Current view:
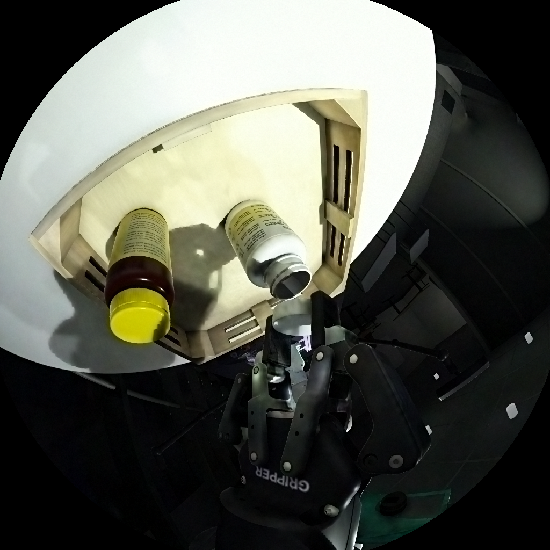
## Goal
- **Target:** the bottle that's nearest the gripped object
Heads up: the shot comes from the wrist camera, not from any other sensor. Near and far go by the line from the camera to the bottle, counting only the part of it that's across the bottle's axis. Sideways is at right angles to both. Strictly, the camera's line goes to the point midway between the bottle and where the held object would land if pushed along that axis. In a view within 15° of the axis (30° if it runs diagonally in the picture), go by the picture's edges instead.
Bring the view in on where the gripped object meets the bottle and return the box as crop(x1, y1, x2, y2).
crop(230, 230, 350, 350)
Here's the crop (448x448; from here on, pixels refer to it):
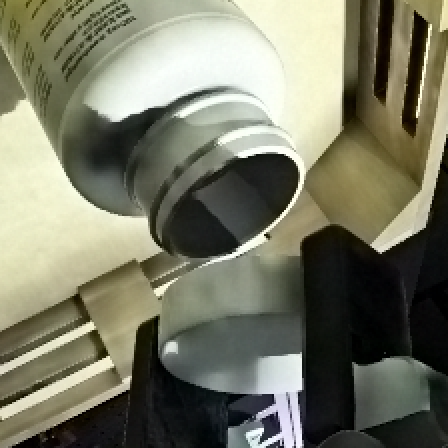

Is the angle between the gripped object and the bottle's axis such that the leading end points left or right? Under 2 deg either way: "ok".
Right

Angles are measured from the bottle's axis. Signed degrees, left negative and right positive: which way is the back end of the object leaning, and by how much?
-27°

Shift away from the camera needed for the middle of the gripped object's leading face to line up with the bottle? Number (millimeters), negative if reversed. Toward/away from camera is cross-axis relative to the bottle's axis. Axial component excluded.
3.1
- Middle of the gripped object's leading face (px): (264, 306)
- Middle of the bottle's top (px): (236, 208)
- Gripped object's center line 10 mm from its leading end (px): (266, 354)
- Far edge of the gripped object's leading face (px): (286, 345)
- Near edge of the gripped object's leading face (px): (236, 256)
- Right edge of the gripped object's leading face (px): (367, 287)
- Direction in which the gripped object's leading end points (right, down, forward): [0.03, -0.80, 0.60]
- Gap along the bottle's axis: 23.8 mm
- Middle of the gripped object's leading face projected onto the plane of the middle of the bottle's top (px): (207, 218)
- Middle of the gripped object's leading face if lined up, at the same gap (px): (294, 294)
